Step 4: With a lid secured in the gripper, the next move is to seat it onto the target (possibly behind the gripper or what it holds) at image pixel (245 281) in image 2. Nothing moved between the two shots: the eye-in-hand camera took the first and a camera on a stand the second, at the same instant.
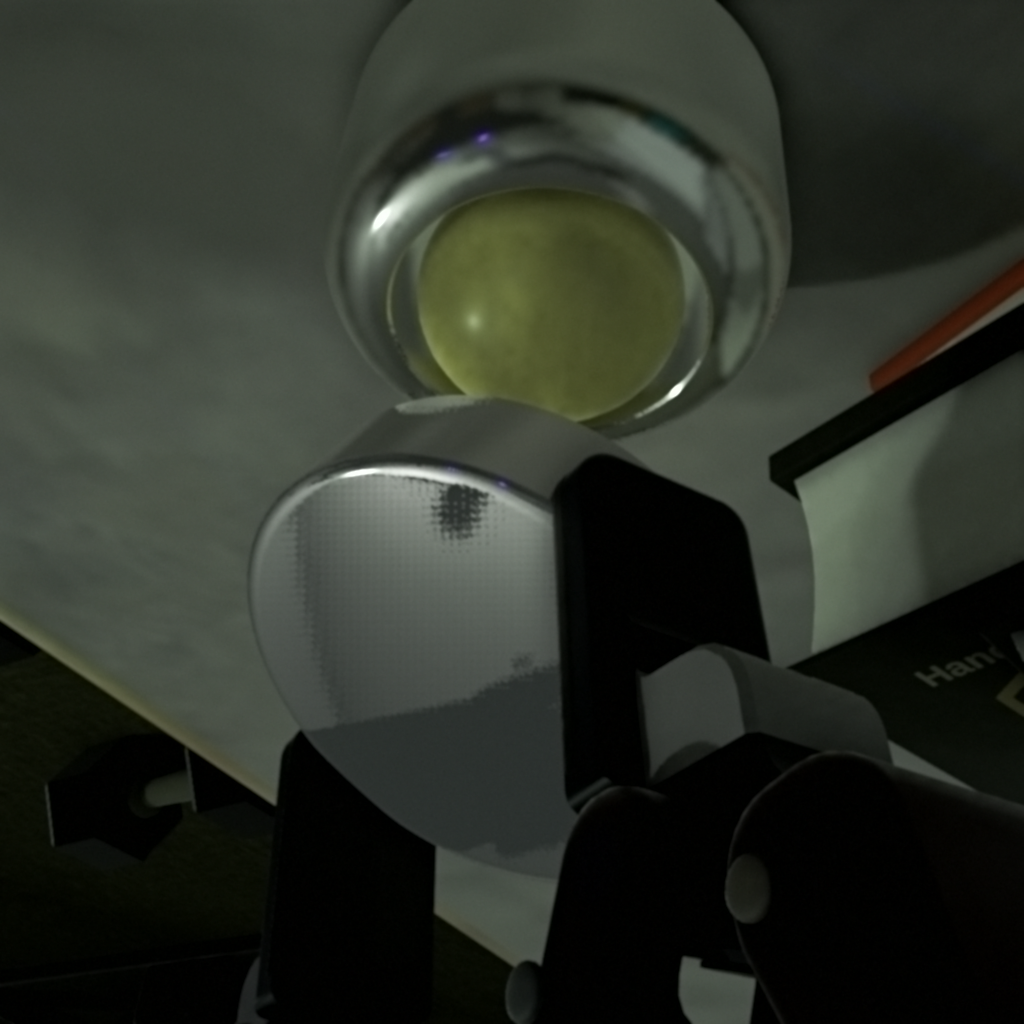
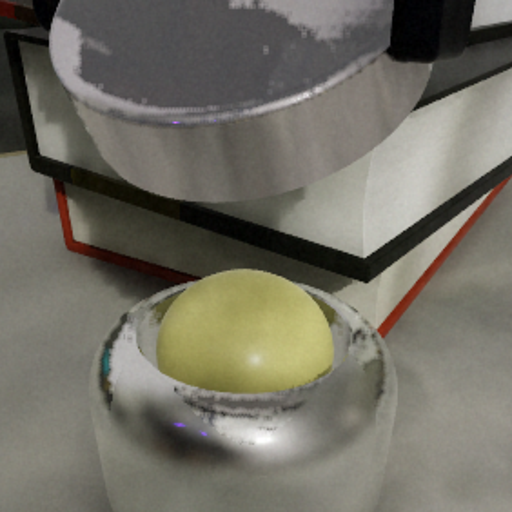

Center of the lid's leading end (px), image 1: [518, 618]
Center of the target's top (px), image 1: [543, 379]
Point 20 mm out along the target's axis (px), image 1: [533, 482]
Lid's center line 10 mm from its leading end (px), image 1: [482, 666]
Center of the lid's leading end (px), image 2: [253, 70]
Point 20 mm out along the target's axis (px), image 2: [245, 190]
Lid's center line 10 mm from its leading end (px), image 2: [240, 14]
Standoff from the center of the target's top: 41.5 mm
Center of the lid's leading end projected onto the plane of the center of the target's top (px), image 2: [252, 282]
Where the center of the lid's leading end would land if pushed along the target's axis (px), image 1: [539, 387]
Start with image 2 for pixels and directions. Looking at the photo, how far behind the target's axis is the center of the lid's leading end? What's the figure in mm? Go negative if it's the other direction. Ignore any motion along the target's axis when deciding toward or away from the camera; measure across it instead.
-0.4
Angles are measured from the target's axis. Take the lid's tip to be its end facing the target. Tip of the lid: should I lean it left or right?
Left.
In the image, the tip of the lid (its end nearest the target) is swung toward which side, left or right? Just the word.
right
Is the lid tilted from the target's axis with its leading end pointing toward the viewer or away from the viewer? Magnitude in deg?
23° away
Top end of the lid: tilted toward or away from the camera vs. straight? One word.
toward
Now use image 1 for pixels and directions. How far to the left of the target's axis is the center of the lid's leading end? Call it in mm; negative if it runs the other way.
+0.4
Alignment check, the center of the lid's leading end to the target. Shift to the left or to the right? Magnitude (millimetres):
0.4 mm right
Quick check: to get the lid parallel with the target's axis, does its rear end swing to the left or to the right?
Right
